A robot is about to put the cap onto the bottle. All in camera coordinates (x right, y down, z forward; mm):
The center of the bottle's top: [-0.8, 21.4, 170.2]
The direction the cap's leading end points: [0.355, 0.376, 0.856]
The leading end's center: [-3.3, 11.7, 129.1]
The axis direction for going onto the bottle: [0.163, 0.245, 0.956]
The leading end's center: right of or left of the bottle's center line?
right
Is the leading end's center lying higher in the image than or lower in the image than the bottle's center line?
lower
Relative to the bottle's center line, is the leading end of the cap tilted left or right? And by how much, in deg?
11° right
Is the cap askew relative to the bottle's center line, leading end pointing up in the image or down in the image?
down
